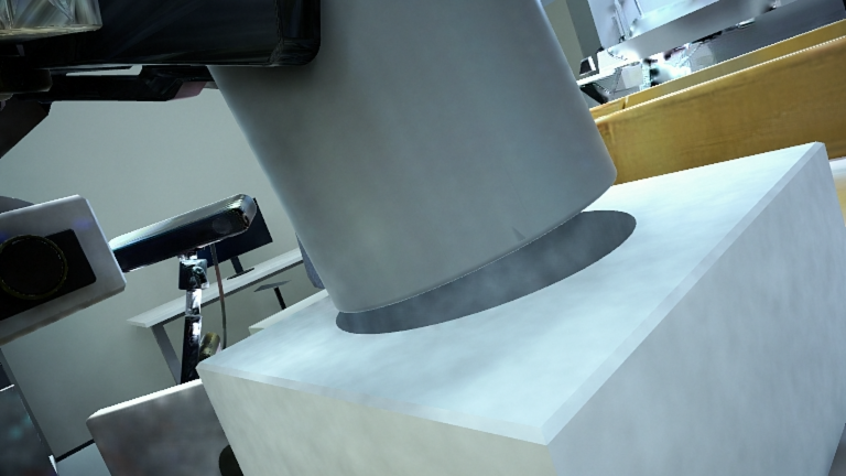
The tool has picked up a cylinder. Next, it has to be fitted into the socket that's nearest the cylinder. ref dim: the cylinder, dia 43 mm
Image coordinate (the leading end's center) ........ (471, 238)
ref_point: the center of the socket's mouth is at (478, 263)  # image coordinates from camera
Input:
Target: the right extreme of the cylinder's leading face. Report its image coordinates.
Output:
(610, 171)
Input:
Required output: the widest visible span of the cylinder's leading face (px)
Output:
312 px
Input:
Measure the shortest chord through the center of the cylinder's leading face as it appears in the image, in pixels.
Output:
49 px
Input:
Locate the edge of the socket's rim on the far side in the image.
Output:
(470, 239)
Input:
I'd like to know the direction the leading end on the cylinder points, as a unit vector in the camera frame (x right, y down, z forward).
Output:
[0.45, 0.89, 0.11]
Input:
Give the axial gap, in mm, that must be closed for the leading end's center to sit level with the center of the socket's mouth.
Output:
4 mm
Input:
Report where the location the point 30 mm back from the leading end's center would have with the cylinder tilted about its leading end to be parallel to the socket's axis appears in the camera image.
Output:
(398, 34)
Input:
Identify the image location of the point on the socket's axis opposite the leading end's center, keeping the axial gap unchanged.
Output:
(470, 239)
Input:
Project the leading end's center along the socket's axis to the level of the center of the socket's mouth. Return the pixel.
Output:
(480, 263)
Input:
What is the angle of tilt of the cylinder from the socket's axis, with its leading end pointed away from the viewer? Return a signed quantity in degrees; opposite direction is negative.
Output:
-0.9
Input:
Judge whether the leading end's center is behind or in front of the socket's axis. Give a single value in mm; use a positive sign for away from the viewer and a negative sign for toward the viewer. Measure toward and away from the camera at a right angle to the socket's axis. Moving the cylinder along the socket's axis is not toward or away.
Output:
0
